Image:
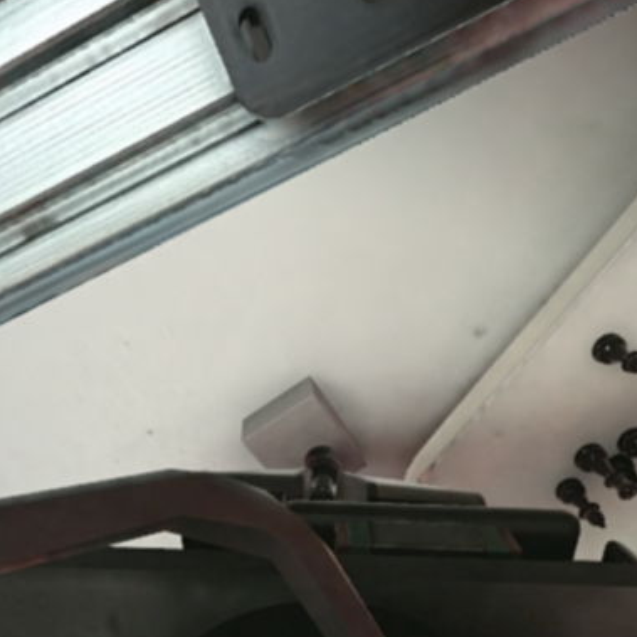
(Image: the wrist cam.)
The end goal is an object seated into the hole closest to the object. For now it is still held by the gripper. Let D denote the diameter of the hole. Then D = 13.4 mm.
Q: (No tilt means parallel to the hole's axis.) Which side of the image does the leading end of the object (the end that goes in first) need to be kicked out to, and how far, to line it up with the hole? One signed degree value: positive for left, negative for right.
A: 8°
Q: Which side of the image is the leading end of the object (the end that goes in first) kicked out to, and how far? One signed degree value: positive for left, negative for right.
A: -8°
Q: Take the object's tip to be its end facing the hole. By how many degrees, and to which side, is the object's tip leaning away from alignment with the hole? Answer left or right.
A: 8 degrees, right
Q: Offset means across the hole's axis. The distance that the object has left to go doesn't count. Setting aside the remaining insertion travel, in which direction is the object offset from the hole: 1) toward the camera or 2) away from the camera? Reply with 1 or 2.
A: 1
